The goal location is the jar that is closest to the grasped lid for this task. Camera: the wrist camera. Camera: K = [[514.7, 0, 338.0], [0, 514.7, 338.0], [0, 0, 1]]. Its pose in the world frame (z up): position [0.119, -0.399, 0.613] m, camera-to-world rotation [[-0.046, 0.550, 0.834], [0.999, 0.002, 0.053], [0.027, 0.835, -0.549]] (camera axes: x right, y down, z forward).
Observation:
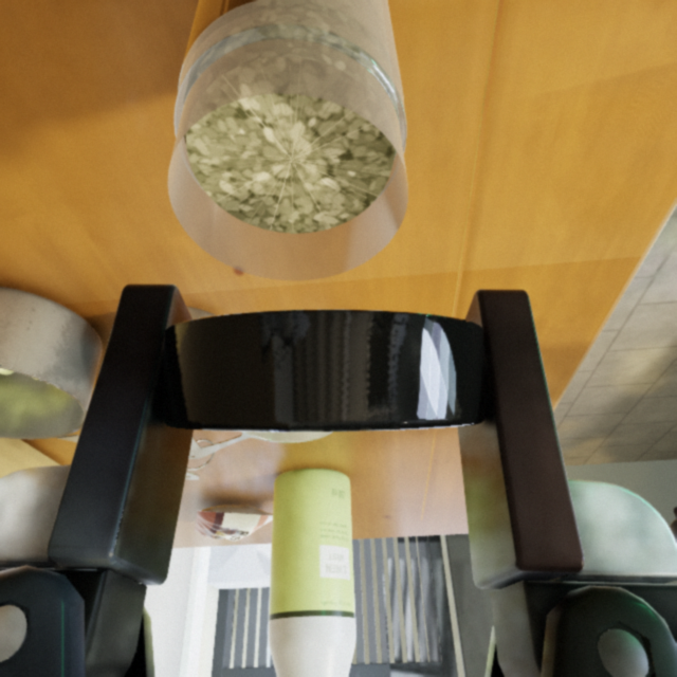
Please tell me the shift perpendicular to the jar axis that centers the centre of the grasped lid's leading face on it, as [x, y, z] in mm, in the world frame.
[-3.6, -5.6, 0.0]
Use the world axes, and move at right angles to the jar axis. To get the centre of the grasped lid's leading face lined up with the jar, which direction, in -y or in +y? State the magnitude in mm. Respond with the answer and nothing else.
5.6 mm -y
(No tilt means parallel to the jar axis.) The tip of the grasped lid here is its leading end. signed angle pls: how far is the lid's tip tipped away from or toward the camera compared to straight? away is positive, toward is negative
-27°
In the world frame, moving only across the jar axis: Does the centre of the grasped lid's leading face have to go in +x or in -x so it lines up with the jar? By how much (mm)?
3.6 mm -x
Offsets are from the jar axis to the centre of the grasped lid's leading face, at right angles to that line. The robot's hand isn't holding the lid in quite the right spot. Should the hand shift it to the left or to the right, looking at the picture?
It should shift it to the left.
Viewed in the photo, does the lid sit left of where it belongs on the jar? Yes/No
No
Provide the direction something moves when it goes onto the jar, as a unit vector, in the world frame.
[0.00, 0.00, -1.00]
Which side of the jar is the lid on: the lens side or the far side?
the far side
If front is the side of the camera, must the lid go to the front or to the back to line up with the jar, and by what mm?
To the front, 3.5 mm.
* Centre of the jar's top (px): [291, 159]
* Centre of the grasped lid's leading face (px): [325, 335]
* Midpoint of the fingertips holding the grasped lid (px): [328, 313]
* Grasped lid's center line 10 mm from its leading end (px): [325, 403]
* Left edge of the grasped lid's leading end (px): [170, 335]
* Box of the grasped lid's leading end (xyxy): [164, 308, 483, 349]
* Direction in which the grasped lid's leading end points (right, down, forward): [-0.01, -0.99, 0.12]
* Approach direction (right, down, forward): [-0.03, -0.84, 0.55]
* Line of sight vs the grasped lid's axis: 83°
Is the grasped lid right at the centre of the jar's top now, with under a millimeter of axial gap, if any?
No
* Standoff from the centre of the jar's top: 35.5 mm
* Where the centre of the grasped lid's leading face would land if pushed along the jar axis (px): [322, 176]
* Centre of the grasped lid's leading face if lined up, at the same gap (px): [286, 321]
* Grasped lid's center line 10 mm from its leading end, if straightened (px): [326, 395]
